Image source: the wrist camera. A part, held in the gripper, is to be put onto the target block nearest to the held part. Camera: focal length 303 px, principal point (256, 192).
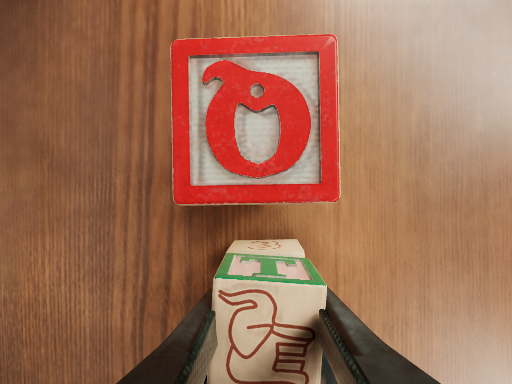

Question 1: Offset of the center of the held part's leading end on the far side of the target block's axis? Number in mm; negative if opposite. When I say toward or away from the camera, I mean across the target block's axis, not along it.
-0.1

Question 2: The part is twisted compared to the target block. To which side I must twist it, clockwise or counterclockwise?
Counterclockwise

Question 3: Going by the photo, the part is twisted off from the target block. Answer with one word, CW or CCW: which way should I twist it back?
CCW

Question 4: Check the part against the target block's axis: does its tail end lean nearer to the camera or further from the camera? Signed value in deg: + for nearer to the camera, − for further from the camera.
-1

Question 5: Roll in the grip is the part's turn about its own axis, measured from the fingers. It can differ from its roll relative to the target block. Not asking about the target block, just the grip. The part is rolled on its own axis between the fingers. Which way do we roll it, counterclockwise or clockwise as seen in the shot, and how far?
Counterclockwise, 6°

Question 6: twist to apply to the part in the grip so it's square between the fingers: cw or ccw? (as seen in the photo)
ccw

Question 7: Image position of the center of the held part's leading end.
(264, 296)

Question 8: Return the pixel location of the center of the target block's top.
(265, 291)

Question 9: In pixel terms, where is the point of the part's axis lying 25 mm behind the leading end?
(266, 330)

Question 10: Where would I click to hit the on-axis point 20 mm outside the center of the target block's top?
(265, 313)

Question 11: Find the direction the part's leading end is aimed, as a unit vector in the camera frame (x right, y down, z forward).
[0.01, -0.02, 1.00]

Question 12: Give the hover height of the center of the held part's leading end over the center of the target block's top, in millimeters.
6.0 mm

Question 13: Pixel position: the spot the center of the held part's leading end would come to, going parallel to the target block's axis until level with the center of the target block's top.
(264, 291)
